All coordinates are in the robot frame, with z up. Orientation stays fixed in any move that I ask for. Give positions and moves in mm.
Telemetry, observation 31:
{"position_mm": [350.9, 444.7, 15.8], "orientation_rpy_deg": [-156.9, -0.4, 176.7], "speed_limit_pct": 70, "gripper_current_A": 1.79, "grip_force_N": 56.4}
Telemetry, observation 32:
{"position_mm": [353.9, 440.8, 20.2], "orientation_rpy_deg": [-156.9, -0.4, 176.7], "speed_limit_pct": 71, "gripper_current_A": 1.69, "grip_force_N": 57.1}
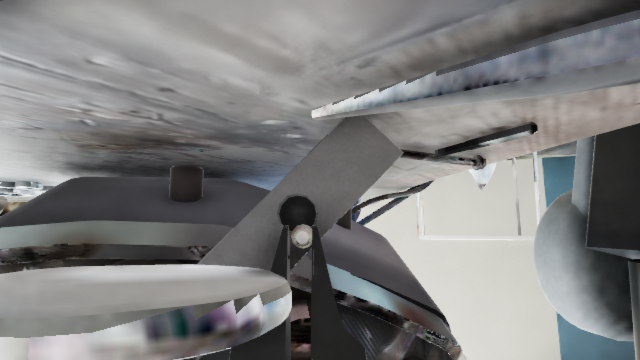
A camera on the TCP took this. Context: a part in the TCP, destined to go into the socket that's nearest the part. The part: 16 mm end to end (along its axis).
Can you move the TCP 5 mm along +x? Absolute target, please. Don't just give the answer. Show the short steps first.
Now at [353.9, 440.8, 20.2]
Move by [5.0, 0.0, 0.0]
x: 353.9 + 5.0 = 358.9
y: 440.8 + 0.0 = 440.8
z: 20.2 + 0.0 = 20.2
So: [358.9, 440.8, 20.2]
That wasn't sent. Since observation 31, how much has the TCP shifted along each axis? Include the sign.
[3.0, -3.9, 4.4]
